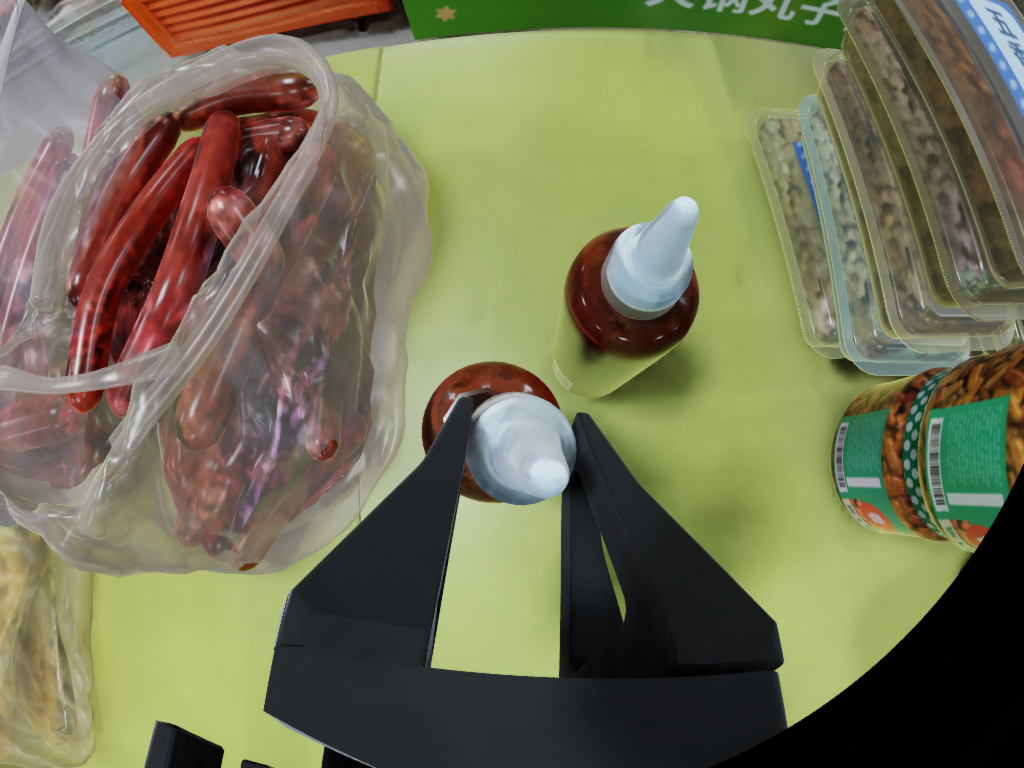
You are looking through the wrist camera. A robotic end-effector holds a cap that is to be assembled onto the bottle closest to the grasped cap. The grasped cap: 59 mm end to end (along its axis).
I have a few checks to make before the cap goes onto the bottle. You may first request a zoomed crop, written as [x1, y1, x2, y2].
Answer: [410, 360, 660, 610]
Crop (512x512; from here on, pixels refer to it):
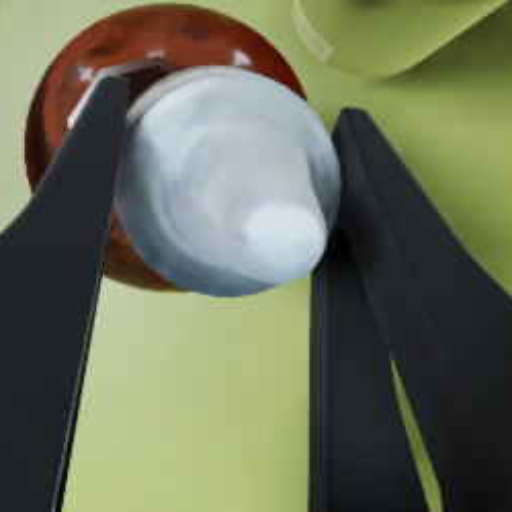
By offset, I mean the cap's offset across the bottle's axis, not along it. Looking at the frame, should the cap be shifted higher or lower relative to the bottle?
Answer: Higher
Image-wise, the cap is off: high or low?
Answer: Low
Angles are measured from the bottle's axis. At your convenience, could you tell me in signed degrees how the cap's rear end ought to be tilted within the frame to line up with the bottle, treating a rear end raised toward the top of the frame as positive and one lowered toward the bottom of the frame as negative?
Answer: +9°
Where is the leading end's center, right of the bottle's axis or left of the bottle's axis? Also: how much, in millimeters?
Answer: 9.8 mm right
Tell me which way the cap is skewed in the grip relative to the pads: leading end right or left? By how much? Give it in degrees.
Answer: 0°
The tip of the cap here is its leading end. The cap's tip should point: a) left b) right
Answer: b
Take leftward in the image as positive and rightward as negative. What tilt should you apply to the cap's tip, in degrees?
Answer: -9°
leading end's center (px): [212, 169]
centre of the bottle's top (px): [145, 133]
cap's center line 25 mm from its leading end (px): [236, 193]
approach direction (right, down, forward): [0.06, 0.15, 0.99]
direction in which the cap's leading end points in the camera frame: [-0.10, 0.00, 0.99]
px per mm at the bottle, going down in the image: 7.1
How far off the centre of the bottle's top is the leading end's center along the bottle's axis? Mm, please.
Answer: Can't tell exactly from nearly end-on: roughly 2 to 18 mm. A side view would help.
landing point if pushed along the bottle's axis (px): [215, 171]
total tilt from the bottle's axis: 13°
